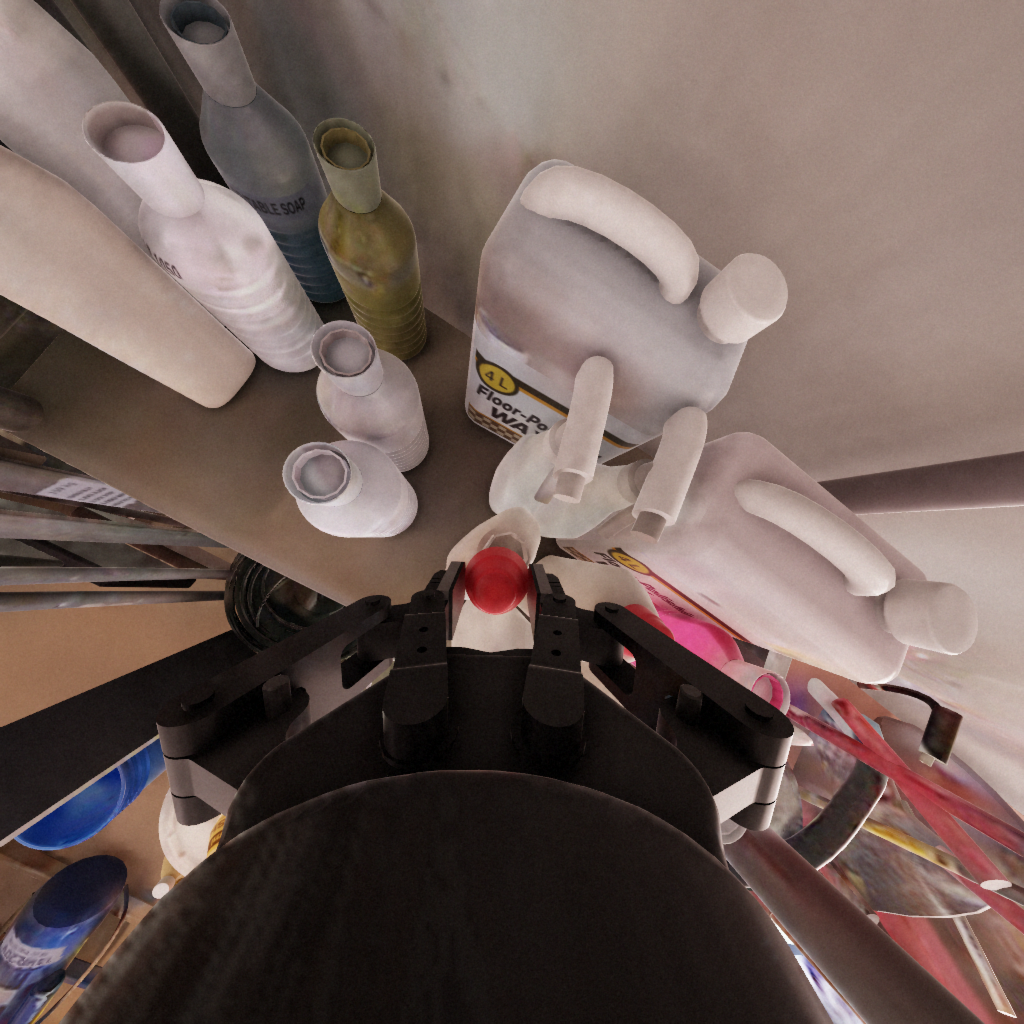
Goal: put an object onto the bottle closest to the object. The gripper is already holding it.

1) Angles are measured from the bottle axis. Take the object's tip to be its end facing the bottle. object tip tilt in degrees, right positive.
10
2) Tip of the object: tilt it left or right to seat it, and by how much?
Left by 10°
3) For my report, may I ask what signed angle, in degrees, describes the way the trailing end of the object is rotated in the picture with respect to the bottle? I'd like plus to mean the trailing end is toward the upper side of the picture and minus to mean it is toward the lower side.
-3°
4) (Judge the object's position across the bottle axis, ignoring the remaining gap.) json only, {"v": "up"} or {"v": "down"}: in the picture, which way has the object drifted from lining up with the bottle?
{"v": "down"}
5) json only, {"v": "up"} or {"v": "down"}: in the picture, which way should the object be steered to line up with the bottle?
{"v": "up"}
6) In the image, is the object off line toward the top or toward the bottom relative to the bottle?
Toward the bottom
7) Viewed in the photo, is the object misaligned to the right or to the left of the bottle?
Left
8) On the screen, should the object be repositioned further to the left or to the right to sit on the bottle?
It should be repositioned further to the right.
